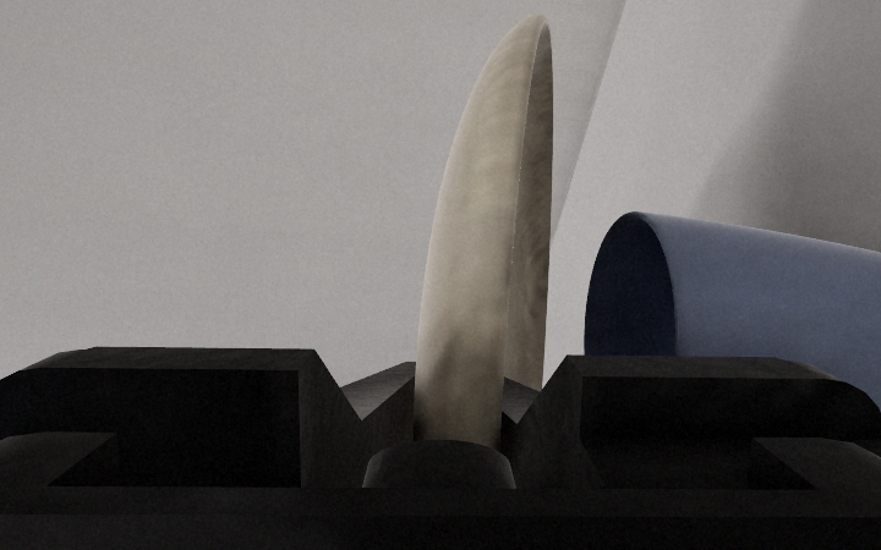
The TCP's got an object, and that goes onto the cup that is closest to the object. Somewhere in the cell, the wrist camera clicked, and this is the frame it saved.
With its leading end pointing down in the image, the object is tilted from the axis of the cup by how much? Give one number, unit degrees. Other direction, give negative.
1

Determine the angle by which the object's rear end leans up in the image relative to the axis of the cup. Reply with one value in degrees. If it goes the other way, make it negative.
1

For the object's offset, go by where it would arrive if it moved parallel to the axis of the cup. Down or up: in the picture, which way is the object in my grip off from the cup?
down

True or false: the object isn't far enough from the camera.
False

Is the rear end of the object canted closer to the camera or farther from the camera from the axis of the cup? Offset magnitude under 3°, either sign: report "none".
Farther

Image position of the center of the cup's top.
(620, 332)

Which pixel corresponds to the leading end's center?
(537, 335)

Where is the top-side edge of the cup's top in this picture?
(623, 213)

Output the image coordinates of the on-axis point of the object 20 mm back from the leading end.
(478, 330)

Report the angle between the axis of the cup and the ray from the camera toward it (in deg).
70°

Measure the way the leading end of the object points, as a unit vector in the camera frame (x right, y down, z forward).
[0.97, 0.05, -0.22]

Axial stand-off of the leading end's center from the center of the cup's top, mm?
24.8 mm
